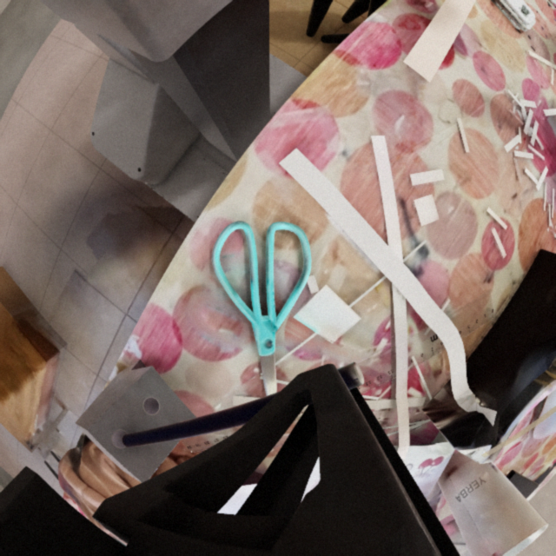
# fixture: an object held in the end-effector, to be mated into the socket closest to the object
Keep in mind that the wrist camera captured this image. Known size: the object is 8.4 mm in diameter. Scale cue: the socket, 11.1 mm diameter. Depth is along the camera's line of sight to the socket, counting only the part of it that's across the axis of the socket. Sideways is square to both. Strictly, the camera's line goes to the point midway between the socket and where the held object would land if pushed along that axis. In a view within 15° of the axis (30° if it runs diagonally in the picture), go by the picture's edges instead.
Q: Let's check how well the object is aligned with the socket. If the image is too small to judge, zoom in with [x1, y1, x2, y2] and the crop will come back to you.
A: [80, 390, 180, 490]
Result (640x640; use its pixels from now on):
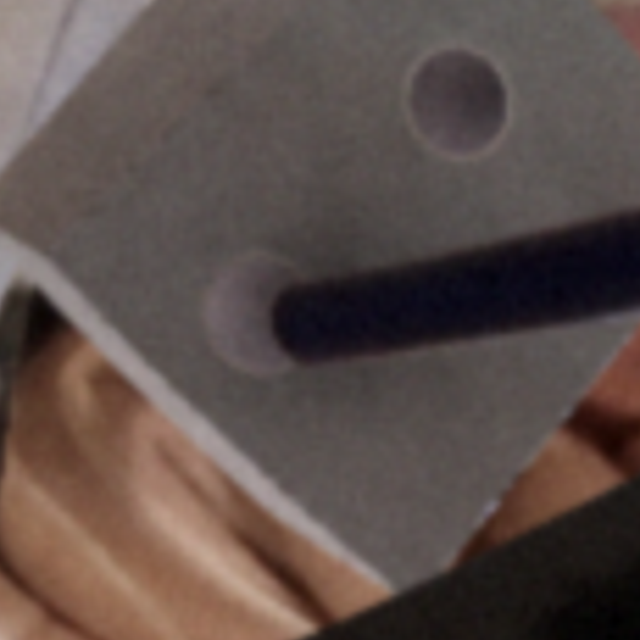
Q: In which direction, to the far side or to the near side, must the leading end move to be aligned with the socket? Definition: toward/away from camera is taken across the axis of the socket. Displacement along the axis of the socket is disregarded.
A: Near side
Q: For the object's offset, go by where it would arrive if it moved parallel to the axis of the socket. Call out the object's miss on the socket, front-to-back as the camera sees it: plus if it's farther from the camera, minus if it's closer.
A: +3 mm
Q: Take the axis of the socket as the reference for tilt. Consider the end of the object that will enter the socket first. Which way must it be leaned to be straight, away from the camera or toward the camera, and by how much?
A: Away from the camera, 7°
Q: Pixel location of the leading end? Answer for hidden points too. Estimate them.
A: (306, 325)
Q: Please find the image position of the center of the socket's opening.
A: (261, 314)
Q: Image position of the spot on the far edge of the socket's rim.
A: (313, 335)
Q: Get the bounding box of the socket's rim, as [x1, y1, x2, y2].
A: [206, 257, 315, 370]
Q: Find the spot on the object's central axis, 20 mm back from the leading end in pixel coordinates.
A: (425, 304)
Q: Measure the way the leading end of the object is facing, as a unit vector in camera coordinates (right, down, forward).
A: [-0.84, 0.46, 0.30]
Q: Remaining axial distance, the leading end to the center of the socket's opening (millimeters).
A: 4 mm
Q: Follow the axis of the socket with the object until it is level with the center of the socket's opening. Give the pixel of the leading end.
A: (290, 318)
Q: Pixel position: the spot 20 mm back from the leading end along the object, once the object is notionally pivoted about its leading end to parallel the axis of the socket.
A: (387, 357)
